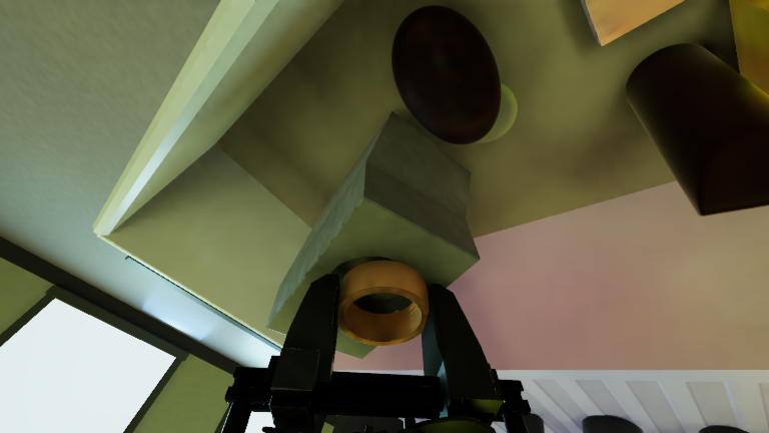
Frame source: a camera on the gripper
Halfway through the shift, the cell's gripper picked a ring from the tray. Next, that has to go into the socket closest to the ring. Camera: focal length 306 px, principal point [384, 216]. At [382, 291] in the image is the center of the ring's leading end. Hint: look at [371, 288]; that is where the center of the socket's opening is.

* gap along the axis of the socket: 1.9 mm
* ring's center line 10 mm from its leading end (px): [383, 309]
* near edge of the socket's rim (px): [371, 256]
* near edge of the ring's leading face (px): [383, 259]
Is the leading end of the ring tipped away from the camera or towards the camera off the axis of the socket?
away
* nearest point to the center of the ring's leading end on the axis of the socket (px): [371, 291]
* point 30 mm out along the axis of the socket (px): [370, 349]
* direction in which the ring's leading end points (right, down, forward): [-0.01, -0.58, 0.82]
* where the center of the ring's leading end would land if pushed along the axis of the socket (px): [382, 288]
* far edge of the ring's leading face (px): [382, 318]
